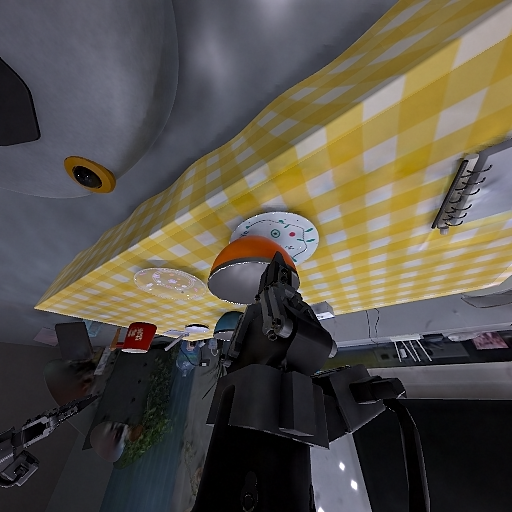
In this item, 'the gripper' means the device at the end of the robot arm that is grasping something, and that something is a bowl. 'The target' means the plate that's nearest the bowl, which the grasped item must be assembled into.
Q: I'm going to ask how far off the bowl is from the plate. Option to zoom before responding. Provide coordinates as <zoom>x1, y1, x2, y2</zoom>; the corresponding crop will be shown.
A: <zoom>160, 130, 390, 360</zoom>
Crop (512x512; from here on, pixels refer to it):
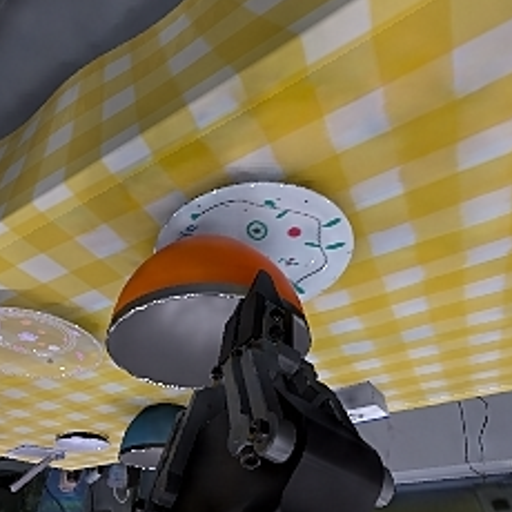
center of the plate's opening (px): (252,262)
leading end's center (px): (208,266)
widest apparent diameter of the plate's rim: 177 px
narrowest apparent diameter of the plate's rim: 115 px
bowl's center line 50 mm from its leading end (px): (208,326)
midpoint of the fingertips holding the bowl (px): (262,271)
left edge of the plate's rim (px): (166,267)
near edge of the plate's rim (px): (253,193)
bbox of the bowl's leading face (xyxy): [159, 232, 256, 294]
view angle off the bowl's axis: 50.3°
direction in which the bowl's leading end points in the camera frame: [-0.02, -0.79, 0.61]
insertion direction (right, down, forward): [-0.02, -0.79, 0.61]
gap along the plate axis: 3.3 mm
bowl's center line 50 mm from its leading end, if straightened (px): (208,326)
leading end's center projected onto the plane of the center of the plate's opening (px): (208,262)
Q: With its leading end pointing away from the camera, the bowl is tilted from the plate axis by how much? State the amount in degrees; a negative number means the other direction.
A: -0.1
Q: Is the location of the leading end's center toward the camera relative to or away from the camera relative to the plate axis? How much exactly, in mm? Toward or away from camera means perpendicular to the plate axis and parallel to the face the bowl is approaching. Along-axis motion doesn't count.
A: Hard to tell from this view: somewhere between 12.0 mm toward and 1.0 mm toward. I'd look again from closer, or from another side.
